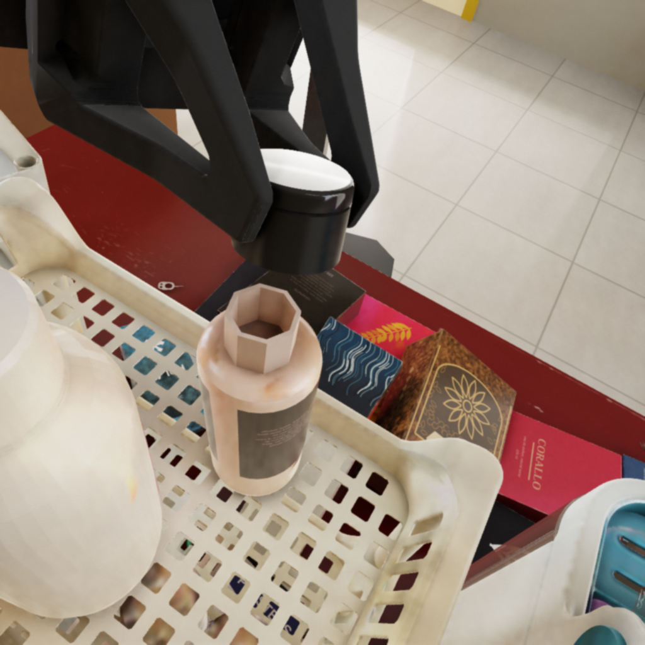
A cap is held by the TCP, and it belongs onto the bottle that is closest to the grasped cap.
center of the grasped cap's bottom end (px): [286, 246]
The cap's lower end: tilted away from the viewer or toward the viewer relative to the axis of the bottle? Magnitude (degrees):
17° toward
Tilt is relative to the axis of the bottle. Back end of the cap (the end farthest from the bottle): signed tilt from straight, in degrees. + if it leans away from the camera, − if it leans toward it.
17°
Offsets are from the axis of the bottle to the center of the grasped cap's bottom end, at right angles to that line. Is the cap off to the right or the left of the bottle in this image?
The right
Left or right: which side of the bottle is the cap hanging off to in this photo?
right
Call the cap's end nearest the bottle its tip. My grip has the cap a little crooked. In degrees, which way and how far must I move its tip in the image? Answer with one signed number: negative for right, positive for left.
-2°
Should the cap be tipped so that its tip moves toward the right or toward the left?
Its tip should move toward the right.
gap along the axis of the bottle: 29 mm
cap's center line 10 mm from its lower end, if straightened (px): [290, 214]
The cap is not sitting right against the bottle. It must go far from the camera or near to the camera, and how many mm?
Far from the camera, by 2 mm.
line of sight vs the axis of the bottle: 38°
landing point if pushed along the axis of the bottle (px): [276, 319]
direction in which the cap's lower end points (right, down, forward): [-0.19, 0.81, 0.56]
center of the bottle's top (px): [263, 312]
